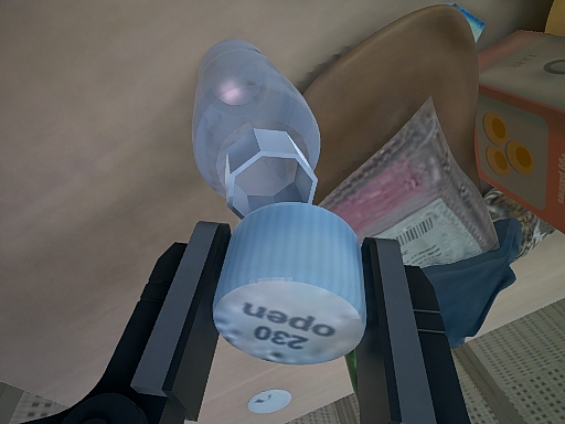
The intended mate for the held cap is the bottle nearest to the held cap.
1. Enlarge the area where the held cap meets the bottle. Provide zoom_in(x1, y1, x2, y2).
zoom_in(160, 90, 420, 350)
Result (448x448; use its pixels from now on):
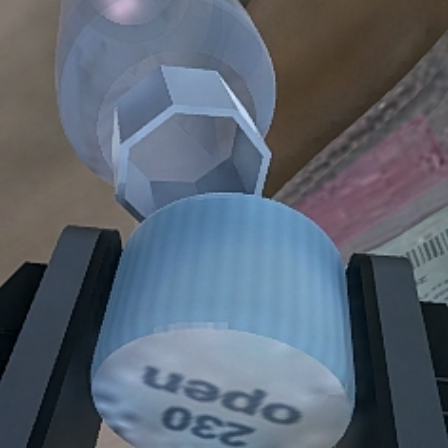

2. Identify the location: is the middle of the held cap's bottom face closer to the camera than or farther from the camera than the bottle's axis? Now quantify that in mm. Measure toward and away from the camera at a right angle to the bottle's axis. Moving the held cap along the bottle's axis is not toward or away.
Farther, 6.4 mm

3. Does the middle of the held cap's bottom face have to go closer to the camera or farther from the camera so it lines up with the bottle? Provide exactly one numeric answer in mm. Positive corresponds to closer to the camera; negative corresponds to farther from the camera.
+6.4
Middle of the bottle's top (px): (194, 177)
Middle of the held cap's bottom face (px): (231, 278)
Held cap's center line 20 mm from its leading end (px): (220, 395)
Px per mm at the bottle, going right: 5.7
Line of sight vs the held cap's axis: 46 degrees
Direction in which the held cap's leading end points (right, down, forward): [0.10, -0.62, 0.78]
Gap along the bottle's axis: 20.6 mm
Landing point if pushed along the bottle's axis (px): (206, 204)
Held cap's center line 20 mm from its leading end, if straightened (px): (267, 385)
